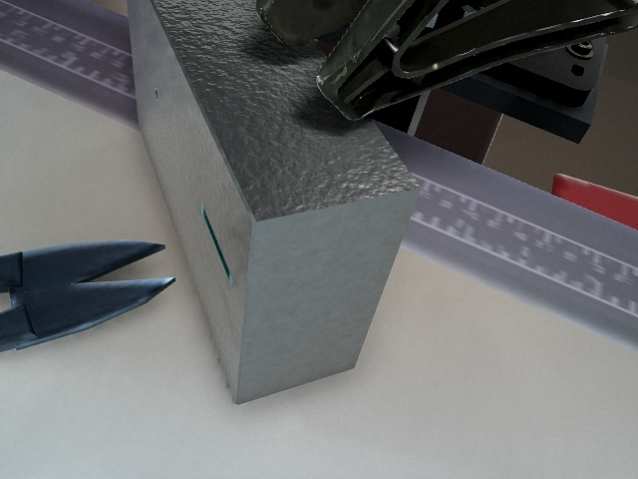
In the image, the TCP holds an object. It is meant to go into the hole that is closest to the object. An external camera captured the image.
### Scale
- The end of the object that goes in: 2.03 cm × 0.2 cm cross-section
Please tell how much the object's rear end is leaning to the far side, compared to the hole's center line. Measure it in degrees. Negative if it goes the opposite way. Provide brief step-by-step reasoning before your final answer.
If it were straight, the object would be seen about 83° from end-on
It's seen about 84° from end-on
Its rear end leans 84 - 83 = 1° to the far side, so its leading end points to the near side
Answer: 1
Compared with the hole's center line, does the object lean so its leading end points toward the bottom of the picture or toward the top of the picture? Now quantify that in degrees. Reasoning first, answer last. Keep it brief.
Leading end at [170, 262]
30 mm back along its center line: [40, 293]
If it were straight, that would be at [39, 291]
The difference has a component of 2.9 px toward the bottom of the picture
At about 4.36 px/mm, that's 2.9 / 4.36 = 0.7 mm
Its rear end leans asin(0.7 / 30) = 1° that way, so its leading end points toward the top of the picture
Answer: up, 1 degree
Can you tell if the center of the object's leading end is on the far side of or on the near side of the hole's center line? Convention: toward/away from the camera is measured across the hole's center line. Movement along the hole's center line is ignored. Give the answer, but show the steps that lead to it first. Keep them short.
Leading end at [170, 262], hole at [216, 242]
Gap along the axis ≈ 10.2 mm
Pushed straight in, it lands at [210, 254]
Its miss has a component of 7.6 px to the far side
Scale that way ≈ 0.81 px/mm
Offset = 7.6 / 0.81 = 9.4 mm
Answer: far side
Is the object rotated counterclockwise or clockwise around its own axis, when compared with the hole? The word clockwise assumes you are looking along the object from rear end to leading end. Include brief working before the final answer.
Across its leading end, its midline runs from [164, 244] to [176, 281]
Matched to the hole, that would run from [164, 246] to [176, 280]
So it's rolled about 7° clockwise
Answer: clockwise
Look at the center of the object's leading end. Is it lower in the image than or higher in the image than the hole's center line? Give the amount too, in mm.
lower, 2.4 mm
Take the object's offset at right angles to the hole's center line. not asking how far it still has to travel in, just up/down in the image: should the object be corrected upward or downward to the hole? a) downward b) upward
b
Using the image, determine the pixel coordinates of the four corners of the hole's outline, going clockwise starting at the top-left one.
[203, 207], [229, 272], [229, 280], [203, 215]
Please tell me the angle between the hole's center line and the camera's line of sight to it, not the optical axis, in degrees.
78 degrees
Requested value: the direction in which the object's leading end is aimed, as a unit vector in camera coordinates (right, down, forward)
[0.91, -0.23, 0.34]
